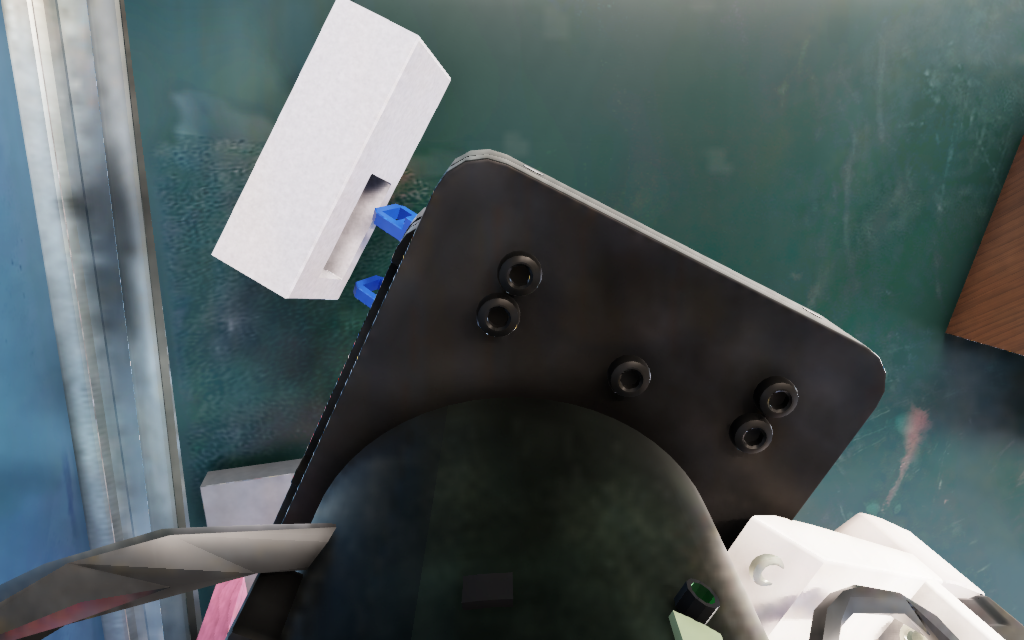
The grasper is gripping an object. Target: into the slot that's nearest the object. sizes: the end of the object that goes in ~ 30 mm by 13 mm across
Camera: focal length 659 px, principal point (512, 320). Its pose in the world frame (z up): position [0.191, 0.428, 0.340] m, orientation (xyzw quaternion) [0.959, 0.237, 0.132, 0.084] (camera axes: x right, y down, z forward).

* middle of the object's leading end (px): (373, 248)
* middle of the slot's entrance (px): (356, 229)
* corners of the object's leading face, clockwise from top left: (372, 208), (397, 202), (375, 284), (350, 292)
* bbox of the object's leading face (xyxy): [350, 202, 397, 292]
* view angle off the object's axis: 58°
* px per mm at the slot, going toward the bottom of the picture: 3.5
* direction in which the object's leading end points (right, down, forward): [-0.79, -0.52, 0.32]
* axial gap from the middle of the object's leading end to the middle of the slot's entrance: 0.0019 m
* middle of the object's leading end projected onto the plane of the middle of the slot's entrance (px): (368, 245)
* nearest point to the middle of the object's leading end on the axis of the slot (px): (361, 232)
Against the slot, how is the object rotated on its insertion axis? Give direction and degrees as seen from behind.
Anticlockwise 24°
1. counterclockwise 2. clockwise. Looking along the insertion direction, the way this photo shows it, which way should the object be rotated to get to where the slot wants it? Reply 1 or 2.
2
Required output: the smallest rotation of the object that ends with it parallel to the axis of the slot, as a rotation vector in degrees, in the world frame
[-1, 11, 2]
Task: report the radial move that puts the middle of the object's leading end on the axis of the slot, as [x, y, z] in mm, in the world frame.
[-5.8, 3.8, 12.5]
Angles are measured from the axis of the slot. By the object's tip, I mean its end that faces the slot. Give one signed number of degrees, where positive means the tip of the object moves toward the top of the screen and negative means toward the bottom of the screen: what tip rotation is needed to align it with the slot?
-4
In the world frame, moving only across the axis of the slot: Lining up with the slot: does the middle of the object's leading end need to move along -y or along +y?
+y
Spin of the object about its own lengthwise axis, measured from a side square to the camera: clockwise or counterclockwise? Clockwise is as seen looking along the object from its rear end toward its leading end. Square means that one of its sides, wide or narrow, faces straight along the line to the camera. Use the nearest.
counterclockwise
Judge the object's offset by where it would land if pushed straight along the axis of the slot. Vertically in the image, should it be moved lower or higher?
Higher
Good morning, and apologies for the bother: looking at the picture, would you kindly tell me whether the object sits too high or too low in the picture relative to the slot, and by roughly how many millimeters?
Too low, by 2.4 mm
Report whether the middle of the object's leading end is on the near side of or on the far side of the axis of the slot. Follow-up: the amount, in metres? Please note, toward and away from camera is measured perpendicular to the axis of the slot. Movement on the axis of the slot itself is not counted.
far side, 0.0141 m
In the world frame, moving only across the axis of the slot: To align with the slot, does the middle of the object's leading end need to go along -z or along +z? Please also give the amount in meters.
+z, 0.0125 m
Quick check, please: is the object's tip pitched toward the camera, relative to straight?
No
